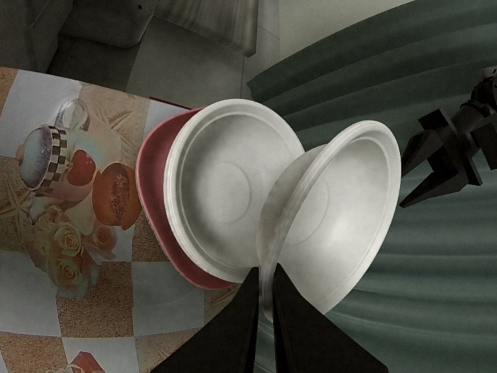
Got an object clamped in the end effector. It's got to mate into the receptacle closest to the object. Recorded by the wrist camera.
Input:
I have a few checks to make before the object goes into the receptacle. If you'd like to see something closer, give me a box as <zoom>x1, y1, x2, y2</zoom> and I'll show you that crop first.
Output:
<zoom>110, 60, 420, 370</zoom>
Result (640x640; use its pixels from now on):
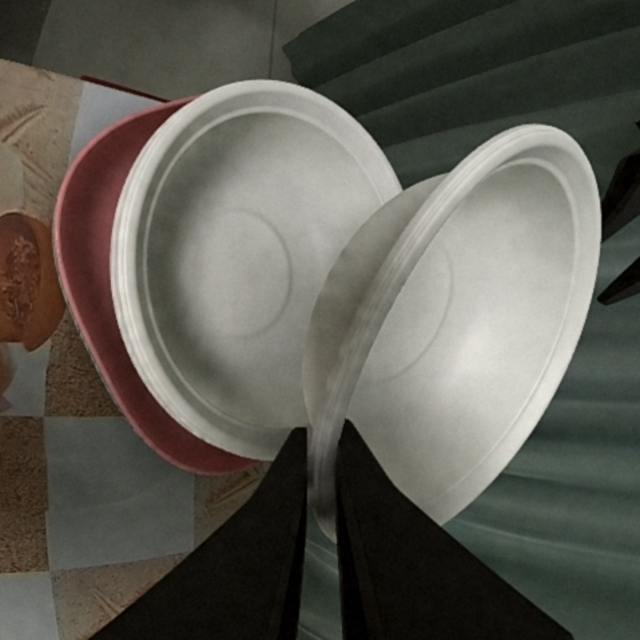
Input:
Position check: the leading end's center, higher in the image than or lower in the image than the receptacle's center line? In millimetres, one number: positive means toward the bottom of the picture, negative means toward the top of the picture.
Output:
+17.4
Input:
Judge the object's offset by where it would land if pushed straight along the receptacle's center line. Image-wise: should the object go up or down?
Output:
Up
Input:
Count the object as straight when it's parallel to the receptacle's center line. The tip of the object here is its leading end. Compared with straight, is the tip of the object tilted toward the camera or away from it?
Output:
The tip is tilted 3° away from the camera.
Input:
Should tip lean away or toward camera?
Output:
toward
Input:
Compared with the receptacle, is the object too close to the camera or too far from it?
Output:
Too far
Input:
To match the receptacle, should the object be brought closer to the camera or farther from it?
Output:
Closer
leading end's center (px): (399,311)
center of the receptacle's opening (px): (309,266)
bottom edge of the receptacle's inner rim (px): (316,443)
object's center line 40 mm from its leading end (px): (494,362)
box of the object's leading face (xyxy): [308, 199, 467, 410]
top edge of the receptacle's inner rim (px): (300,95)
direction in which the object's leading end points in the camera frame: [-0.56, -0.31, 0.77]
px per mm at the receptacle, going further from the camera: 2.1
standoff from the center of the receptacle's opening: 23.5 mm
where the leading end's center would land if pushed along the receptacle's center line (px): (349,312)
